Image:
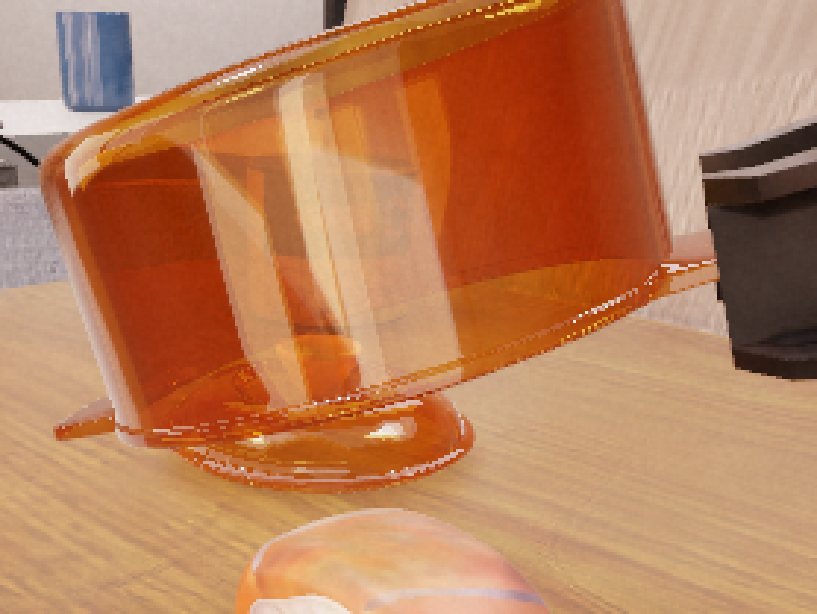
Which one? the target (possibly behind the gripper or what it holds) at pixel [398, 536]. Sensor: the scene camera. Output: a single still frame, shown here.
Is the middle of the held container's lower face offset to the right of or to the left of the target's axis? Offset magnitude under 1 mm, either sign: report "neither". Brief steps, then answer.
Bottom at (387, 344), target at (398, 536)
Gap along the axis ≈ 29.0 mm
Pushed straight on, it lands at (378, 521)
Its miss has a component of 20.5 px to the left
Scale that way ≈ 6.22 px/mm
Offset = 20.5 / 6.22 = 3.3 mm
Final answer: left
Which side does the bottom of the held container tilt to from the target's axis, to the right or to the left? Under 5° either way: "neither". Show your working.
Bottom at (387, 344)
30 mm back along its center line: (331, 133)
If it were straight, that would be at (399, 123)
The difference has a component of 68.2 px to the left
At about 7.26 px/mm, that's 68.2 / 7.26 = 9.4 mm
Its tail end leans asin(9.4 / 30) = 18° that way, so its bottom points to the right
Final answer: right
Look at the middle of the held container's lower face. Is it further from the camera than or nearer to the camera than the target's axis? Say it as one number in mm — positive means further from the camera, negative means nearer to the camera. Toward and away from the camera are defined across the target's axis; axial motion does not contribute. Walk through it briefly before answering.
Bottom at (387, 344), target at (398, 536)
Gap along the axis ≈ 29.0 mm
Pushed straight on, it lands at (378, 521)
Its miss has a component of 13.2 px further from the camera
Scale that way ≈ 2.56 px/mm
Offset = 13.2 / 2.56 = 5.2 mm
Final answer: 5.2
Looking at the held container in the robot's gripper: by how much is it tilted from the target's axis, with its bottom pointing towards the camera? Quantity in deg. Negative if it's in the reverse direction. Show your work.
If it were straight, the held container would be seen about 75° from end-on
It's seen about 81° from end-on
Its tail end leans 81 - 75 = 6° further from the camera, so its bottom points nearer to the camera
Final answer: 6
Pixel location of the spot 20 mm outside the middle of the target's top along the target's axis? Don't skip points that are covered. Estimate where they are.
(405, 414)
